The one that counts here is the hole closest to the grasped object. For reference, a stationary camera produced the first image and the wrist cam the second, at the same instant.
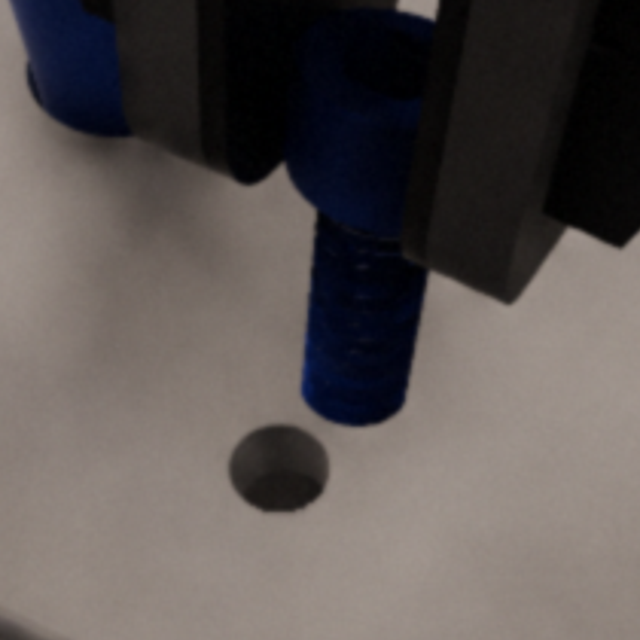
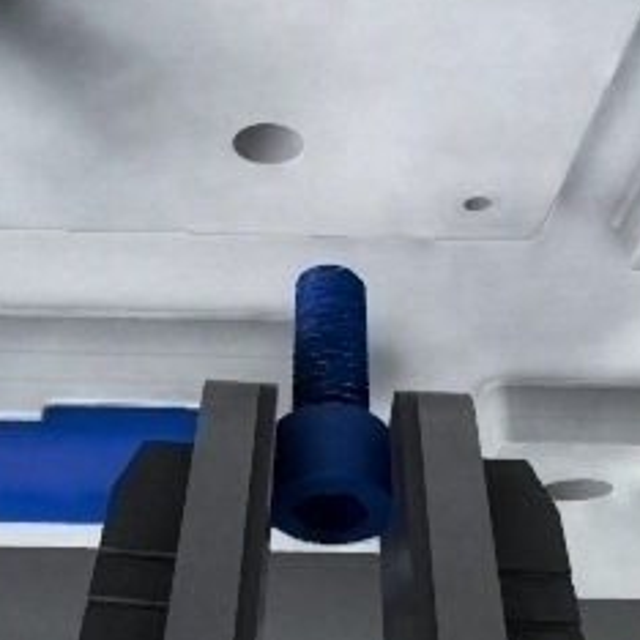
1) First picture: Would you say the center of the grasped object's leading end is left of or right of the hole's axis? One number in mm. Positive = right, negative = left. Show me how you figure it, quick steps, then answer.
Leading end at [353, 391], hole at [280, 467]
Gap along the axis ≈ 20.0 mm
Pushed straight in, it lands at [354, 500]
Its miss has a component of 71.7 px right
Scale that way ≈ 11.01 px/mm
Offset = 71.7 / 11.01 = 6.5 mm
Answer: +6.5

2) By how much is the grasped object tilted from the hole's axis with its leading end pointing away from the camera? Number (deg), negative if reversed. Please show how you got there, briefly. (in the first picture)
Leading end at [353, 391]
20 mm back along its center line: [383, 177]
If it were straight, that would be at [353, 229]
The difference has a component of 58.4 px farther from the camera
At about 12.82 px/mm, that's 58.4 / 12.82 = 4.6 mm
Its back end leans asin(4.6 / 20) = 13° that way, so its leading end points closer to the camera
Answer: -13

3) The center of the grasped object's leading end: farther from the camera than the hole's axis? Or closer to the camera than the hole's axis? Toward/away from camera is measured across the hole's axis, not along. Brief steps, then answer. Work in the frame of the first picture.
The first picture: leading end at [353, 391], hole at [280, 467]
The second picture: leading end at [330, 286], hole at [268, 145]
Let g be the gap along the axis, d the offset away from the first picture's camera, and s the offset to the right in the first picture
s ≈ 6.5 mm
In the first picture it looks 5.3 mm out along the axis: 0.45 g + 0.89 d - 0.06 s = 5.3
In the second picture it looks 16.1 mm out along the axis: 0.82 g - 0.49 d - 0.31 s = 16.1
Solving: g = 19.9 mm, d = -3.7 mm
Answer: Closer

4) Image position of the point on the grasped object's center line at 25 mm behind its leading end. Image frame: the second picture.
[330, 482]

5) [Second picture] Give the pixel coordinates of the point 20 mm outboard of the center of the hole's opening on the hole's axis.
[265, 286]

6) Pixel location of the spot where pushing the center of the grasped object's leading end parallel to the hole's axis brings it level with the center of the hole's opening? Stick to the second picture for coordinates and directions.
[328, 145]
